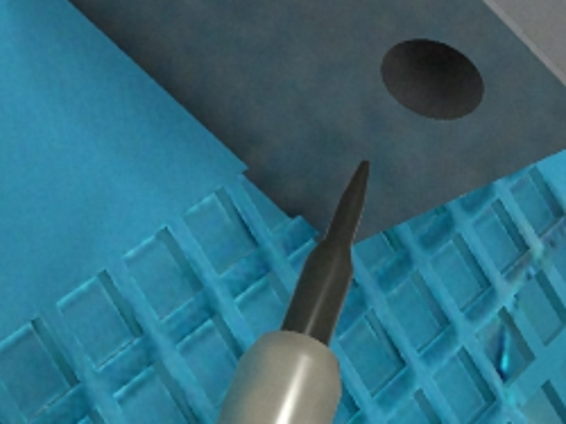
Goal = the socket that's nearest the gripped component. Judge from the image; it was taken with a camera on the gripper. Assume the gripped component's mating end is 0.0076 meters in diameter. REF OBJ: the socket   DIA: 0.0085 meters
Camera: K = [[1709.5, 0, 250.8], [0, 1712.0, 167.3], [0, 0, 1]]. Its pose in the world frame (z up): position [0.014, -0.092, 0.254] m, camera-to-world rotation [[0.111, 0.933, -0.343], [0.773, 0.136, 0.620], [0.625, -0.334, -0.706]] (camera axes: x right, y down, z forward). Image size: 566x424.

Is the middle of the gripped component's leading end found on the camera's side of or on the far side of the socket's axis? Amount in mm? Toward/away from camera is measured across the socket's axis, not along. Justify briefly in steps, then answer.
Leading end at (365, 163), socket at (431, 80)
Gap along the axis ≈ 8.9 mm
Pushed straight in, it lands at (399, 87)
Its miss has a component of 19.0 px away from the camera
Scale that way ≈ 8.8 px/mm
Offset = 19.0 / 8.8 = 2.2 mm
So: 2.2 mm to the far side
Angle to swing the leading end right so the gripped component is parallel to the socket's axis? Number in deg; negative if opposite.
4
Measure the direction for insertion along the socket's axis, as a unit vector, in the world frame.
[-0.82, 0.57, 0.00]
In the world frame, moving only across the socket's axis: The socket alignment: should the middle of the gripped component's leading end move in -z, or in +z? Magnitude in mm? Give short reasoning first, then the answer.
Move right ≈ 2.1 mm, along [0.50, 0.72, 0.48]
Move away from the camera ≈ -2.2 mm, along [0.28, 0.40, -0.88]
z: 2.1 × 0.48 + -2.2 × -0.88 = 2.9 mm
So: 2.9 mm +z
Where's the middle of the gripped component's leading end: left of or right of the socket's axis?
Left
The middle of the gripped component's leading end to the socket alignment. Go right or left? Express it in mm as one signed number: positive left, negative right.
-2.1
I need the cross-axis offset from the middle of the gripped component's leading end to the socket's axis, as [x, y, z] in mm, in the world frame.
[0.5, 0.7, 2.9]
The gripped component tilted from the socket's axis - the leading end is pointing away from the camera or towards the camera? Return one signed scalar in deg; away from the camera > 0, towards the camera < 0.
-5
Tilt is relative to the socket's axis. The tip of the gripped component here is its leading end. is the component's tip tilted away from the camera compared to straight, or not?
no
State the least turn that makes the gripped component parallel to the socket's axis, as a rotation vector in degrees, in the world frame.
[-1, -2, -6]
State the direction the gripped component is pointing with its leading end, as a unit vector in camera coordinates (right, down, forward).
[0.31, -0.76, 0.57]
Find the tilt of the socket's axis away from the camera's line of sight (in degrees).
45
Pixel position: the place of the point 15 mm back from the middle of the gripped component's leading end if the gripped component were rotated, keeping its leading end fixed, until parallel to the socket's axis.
(300, 307)
